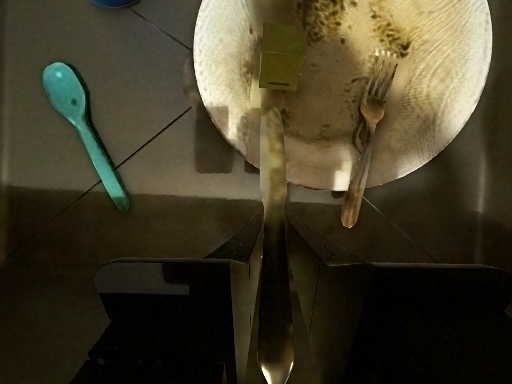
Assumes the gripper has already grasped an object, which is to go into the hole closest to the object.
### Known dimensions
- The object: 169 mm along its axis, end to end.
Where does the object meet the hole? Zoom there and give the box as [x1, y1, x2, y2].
[210, 60, 320, 170]
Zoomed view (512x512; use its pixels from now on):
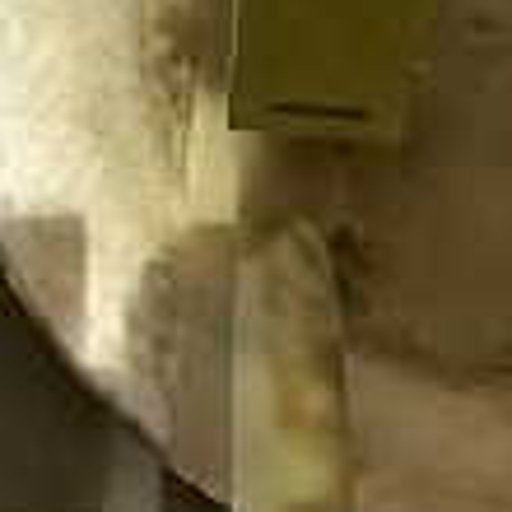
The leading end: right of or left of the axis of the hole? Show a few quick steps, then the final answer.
Leading end at (285, 213), hole at (319, 111)
Gap along the axis ≈ 23.8 mm
Pushed straight in, it lands at (284, 121)
Its miss has a component of 35.1 px left
Scale that way ≈ 5.44 px/mm
Offset = 35.1 / 5.44 = 6.5 mm
Answer: Left
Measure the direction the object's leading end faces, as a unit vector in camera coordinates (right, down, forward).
[0.03, -0.91, 0.41]
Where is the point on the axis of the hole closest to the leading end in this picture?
(322, 203)
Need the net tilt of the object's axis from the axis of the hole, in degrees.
0°
